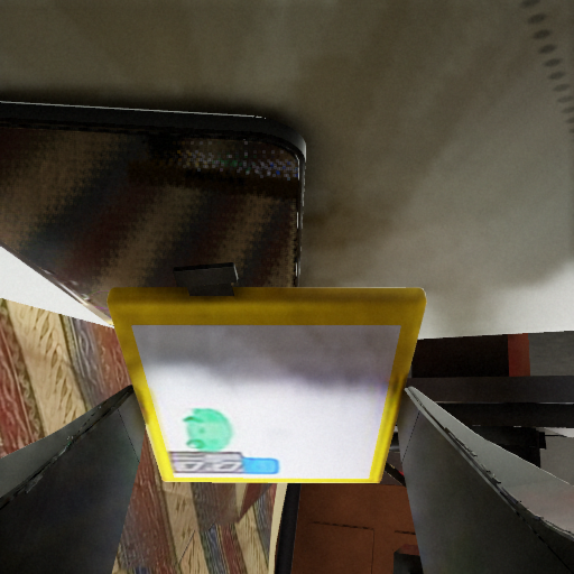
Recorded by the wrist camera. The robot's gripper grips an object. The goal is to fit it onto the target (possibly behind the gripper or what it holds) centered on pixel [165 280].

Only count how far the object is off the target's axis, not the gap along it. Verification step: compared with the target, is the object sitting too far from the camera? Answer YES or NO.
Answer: NO
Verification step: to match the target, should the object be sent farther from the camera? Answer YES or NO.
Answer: YES
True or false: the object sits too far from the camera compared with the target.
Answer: False
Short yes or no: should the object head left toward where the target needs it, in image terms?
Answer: Yes
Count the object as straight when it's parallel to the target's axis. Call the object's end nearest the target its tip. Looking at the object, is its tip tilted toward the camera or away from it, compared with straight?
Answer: away
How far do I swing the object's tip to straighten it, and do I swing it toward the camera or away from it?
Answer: 28°, toward the camera
